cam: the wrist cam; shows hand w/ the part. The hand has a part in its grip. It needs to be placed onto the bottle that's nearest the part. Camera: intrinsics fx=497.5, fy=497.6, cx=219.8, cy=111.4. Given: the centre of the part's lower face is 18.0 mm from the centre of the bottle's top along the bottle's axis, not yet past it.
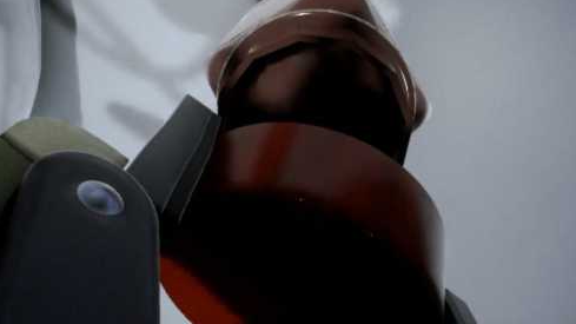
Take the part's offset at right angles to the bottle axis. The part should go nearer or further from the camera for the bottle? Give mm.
Nearer, 10.4 mm.
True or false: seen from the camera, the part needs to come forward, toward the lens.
True
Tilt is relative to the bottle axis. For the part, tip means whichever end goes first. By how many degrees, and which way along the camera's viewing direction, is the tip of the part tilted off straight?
14° toward the camera
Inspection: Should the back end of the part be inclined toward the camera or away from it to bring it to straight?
The back end should be inclined 14° toward the camera.
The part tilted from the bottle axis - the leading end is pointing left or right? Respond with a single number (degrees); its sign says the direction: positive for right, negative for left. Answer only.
9
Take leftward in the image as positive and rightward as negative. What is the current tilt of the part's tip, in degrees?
-9°
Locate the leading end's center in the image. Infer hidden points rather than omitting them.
(302, 228)
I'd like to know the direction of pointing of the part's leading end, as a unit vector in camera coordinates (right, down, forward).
[0.34, -0.54, 0.77]
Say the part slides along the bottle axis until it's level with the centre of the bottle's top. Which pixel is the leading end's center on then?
(307, 178)
